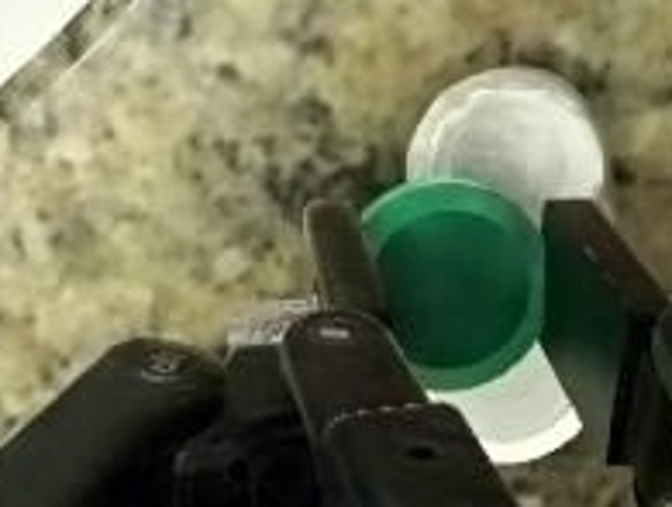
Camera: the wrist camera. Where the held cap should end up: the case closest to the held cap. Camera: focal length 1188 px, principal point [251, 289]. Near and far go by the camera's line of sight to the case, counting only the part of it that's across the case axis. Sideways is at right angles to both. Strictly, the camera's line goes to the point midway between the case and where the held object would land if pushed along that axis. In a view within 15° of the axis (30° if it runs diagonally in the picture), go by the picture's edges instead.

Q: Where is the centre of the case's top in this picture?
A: [515, 175]

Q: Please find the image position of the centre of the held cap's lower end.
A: [436, 278]

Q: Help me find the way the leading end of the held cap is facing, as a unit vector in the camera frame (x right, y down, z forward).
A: [-0.04, -0.21, 0.98]

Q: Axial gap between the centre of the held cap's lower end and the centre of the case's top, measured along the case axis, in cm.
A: 0.93 cm

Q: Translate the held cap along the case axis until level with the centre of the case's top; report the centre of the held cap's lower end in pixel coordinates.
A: [430, 260]

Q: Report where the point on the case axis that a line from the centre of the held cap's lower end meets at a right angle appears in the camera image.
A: [526, 190]

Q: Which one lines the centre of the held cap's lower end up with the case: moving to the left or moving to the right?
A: right

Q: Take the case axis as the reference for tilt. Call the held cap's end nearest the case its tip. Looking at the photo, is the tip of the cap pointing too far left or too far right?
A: It's pointing too far left.

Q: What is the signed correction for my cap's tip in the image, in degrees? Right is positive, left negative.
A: 7°

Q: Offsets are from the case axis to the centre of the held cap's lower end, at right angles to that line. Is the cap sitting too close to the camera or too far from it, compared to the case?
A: Too far

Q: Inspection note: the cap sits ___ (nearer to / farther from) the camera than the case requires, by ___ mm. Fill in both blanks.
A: Farther from, 6.1 mm

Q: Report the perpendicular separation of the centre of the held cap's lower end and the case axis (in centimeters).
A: 1.85
